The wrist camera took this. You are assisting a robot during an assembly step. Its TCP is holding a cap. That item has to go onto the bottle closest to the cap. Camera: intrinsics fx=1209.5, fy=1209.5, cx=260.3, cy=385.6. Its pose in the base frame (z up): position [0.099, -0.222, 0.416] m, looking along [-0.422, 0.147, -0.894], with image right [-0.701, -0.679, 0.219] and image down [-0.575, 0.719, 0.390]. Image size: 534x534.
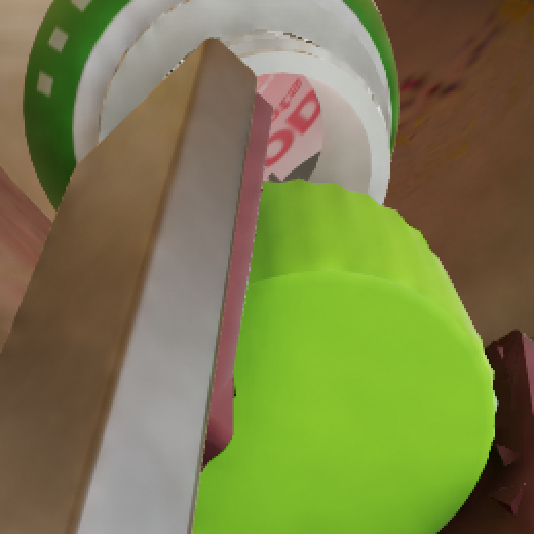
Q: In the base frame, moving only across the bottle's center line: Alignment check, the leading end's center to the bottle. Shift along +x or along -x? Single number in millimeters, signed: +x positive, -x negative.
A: 3.3
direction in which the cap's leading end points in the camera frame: [-0.12, -0.51, 0.85]
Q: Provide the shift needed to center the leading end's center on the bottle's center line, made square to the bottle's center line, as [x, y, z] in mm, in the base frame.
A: [3.3, -10.6, 0.0]
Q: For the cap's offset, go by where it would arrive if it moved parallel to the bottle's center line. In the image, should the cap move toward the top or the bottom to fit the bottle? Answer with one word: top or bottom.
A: top
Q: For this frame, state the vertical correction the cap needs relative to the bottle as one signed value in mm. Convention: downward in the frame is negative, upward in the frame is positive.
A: +9.9 mm
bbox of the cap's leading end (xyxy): [105, 178, 453, 488]
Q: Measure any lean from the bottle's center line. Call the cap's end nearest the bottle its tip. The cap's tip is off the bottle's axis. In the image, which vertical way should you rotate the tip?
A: Down
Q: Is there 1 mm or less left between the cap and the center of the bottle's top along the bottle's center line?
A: no
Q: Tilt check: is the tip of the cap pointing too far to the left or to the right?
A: right
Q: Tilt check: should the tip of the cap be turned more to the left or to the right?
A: left
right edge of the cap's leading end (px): [453, 338]
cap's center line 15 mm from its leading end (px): [308, 435]
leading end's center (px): [282, 344]
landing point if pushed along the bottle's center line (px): [231, 266]
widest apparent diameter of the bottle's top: 240 px
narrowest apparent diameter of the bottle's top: 222 px
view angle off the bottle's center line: 19 degrees
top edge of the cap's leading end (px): [287, 178]
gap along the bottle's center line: 23.3 mm
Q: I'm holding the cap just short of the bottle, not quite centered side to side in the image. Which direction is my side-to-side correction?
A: Rightward.
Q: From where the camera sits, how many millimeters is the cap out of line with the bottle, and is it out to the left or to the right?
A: 5.0 mm, to the left
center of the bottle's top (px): [277, 172]
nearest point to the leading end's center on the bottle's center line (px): [339, 234]
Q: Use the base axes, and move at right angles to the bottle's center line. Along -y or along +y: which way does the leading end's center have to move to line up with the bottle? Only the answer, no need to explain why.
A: -y
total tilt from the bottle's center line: 9 degrees
